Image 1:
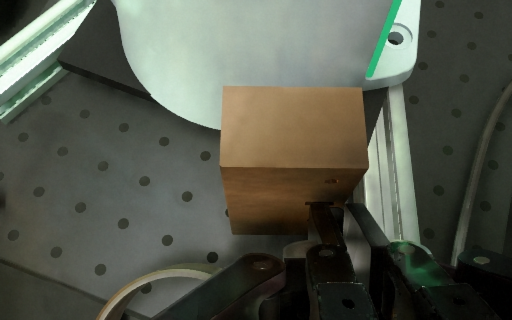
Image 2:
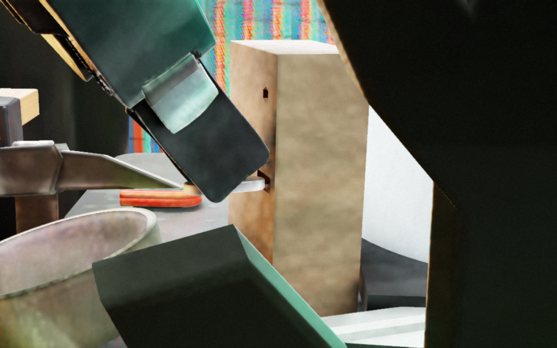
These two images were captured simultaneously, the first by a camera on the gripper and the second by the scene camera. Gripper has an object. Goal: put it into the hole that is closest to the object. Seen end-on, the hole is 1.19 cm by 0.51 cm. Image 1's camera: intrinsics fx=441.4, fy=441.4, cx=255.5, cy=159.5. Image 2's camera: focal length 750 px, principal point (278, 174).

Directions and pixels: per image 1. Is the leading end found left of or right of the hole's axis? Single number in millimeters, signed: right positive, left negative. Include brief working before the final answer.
Leading end at (333, 207), hole at (319, 203)
Gap along the axis ≈ 2.0 mm
Pushed straight in, it lands at (333, 202)
Its miss has a component of 13.2 px right
Scale that way ≈ 2.54 px/mm
Offset = 13.2 / 2.54 = 5.2 mm
So: 5.2
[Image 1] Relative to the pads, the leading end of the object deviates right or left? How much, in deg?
Unclear from this view: probably between 22 degrees left and 9 degrees right. A closer look or another angle would help.
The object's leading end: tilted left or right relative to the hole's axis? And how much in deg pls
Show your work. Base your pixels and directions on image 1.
Leading end at (333, 207)
10 mm back along its center line: (334, 232)
If it were straight, that would be at (334, 232)
The difference has a component of 0.1 px left
At about 2.62 px/mm, that's 0.1 / 2.62 = 0.0 mm
Its rear end leans asin(0.0 / 10) = 0° that way
So: 0 degrees
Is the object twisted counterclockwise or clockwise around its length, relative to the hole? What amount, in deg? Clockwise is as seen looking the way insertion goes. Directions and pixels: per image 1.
counterclockwise, 7 degrees
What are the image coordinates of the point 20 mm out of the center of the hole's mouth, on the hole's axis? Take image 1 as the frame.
(322, 253)
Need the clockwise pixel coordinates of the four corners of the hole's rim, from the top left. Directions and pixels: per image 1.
(305, 201), (335, 201), (333, 205), (304, 205)
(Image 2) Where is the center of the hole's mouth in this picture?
(263, 181)
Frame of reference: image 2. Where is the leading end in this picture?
(263, 182)
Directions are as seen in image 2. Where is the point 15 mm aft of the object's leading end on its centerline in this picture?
(214, 186)
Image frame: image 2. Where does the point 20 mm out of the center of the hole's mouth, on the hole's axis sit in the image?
(200, 185)
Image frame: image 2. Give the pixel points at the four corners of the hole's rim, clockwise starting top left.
(257, 168), (270, 178), (269, 194), (257, 184)
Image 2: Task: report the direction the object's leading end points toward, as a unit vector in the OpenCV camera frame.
[0.94, -0.08, 0.34]
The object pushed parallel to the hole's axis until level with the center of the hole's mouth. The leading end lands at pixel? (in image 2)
(269, 181)
